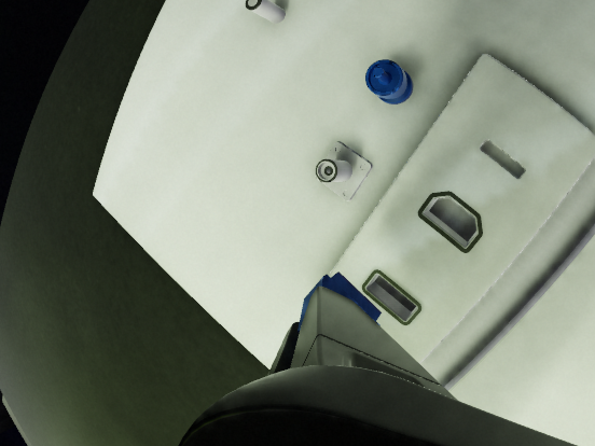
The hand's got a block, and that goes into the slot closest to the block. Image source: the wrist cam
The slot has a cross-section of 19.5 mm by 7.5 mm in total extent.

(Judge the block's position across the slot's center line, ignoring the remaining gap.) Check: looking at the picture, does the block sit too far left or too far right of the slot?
Too far left
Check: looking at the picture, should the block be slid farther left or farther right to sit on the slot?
Farther right
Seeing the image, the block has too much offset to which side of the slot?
The left
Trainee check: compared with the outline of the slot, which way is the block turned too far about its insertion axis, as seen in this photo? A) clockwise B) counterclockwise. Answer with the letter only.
A
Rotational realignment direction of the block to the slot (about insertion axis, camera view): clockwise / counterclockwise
counterclockwise
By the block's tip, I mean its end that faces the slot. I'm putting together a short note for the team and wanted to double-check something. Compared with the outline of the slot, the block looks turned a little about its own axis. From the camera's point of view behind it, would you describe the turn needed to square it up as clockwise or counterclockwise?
Counterclockwise
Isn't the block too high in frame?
Yes
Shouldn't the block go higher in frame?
No
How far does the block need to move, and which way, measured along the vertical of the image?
7.7 mm toward the bottom
